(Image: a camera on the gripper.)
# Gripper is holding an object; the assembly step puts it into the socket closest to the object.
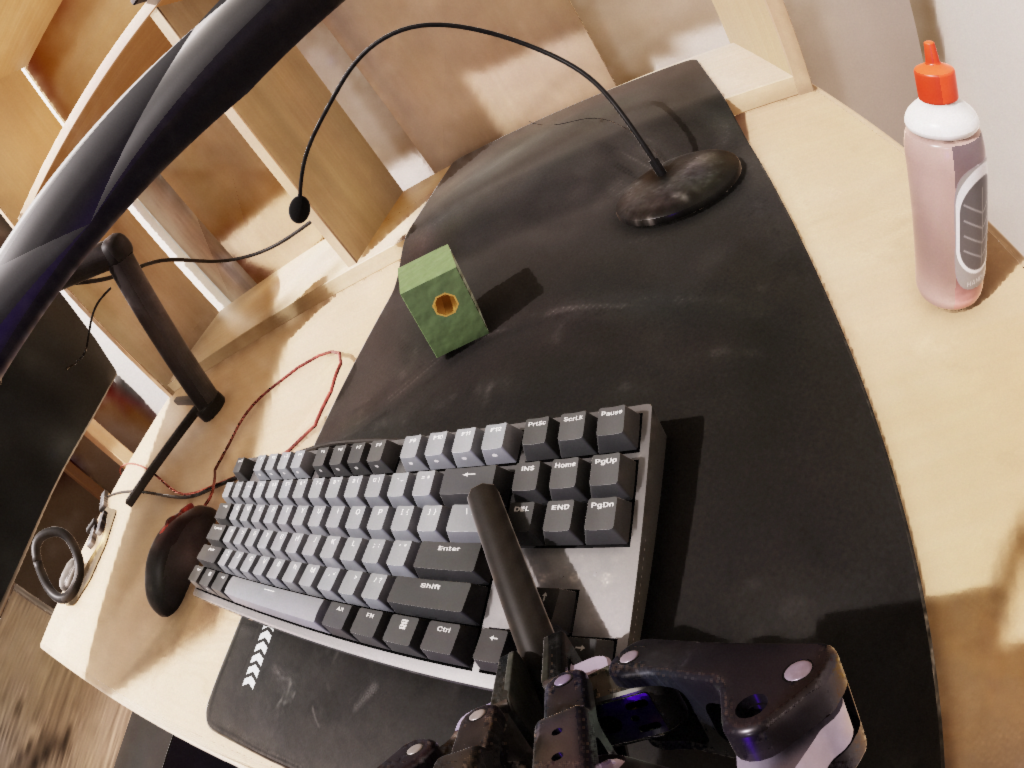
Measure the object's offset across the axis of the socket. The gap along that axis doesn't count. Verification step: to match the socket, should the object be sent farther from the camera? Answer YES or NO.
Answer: NO

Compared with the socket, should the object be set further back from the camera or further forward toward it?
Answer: Further forward

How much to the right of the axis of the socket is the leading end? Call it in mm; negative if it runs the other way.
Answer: -7.3

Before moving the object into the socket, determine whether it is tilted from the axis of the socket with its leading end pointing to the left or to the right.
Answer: Left

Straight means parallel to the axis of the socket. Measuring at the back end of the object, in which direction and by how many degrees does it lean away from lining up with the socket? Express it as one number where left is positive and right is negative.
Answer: -3.3°

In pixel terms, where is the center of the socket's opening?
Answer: (445, 304)

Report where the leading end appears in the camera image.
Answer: (482, 492)

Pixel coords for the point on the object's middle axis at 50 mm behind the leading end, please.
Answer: (513, 581)

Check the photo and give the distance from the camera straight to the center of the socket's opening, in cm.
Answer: 38.7 cm

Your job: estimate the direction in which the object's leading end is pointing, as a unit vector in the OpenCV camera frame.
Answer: [-0.28, -0.54, 0.79]

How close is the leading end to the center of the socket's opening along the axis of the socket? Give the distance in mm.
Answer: 185.6 mm

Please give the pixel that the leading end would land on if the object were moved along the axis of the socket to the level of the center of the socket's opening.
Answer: (437, 312)

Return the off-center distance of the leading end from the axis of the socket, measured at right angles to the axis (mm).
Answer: 8.5 mm
